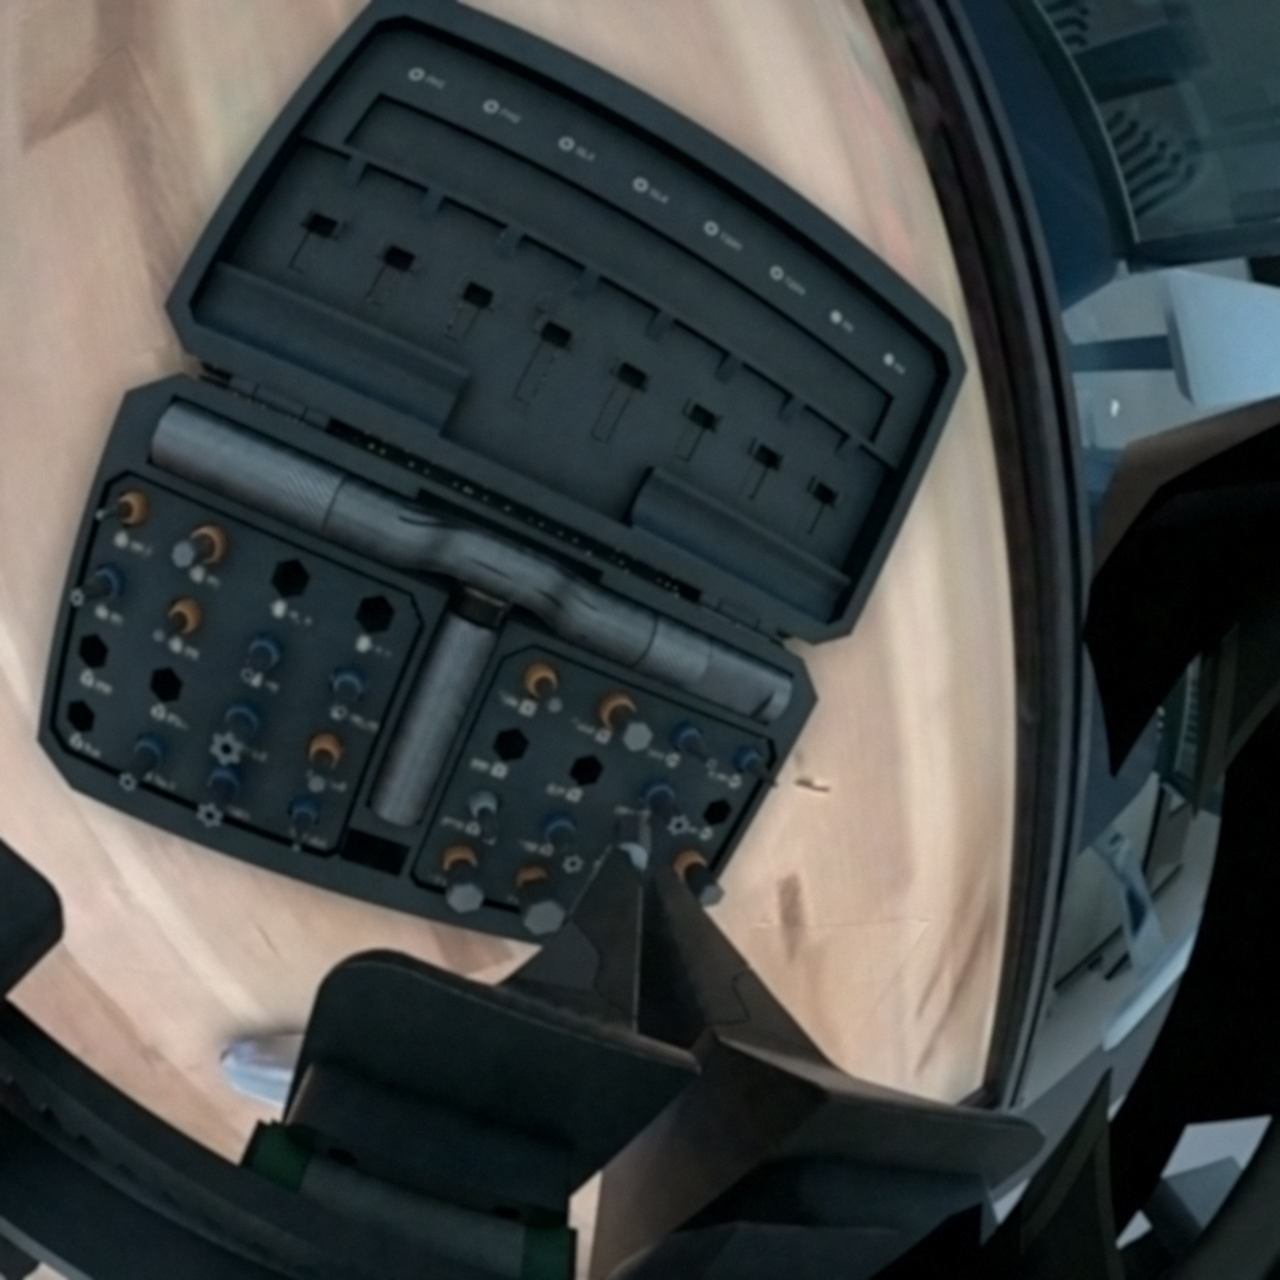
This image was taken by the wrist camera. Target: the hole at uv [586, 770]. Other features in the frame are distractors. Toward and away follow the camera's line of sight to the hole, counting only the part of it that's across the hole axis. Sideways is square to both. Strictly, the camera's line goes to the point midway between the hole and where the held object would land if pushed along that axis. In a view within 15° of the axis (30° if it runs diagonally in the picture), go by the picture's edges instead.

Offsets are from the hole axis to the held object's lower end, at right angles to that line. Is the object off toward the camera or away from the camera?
away from the camera

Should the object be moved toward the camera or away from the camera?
toward the camera

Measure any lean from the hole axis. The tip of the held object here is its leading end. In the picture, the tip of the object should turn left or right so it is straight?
left

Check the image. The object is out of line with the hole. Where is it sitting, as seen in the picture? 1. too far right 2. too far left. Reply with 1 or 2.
1
